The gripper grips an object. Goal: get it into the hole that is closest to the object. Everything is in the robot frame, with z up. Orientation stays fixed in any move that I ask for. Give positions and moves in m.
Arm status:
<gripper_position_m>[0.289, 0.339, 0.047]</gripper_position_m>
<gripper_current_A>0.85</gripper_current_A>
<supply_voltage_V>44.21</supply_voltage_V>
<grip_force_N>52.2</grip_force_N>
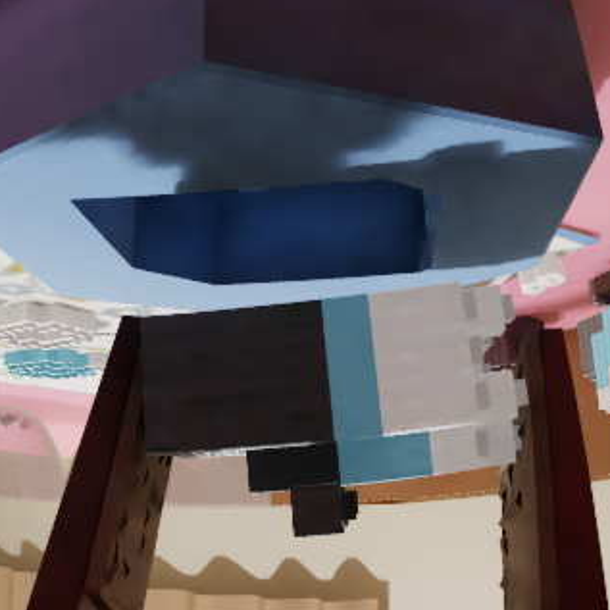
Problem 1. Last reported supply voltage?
44.21 V
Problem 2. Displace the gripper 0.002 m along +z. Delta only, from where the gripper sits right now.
[0.000, 0.000, 0.002]
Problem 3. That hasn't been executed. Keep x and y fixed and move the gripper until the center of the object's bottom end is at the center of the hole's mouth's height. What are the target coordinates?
[0.289, 0.339, 0.035]
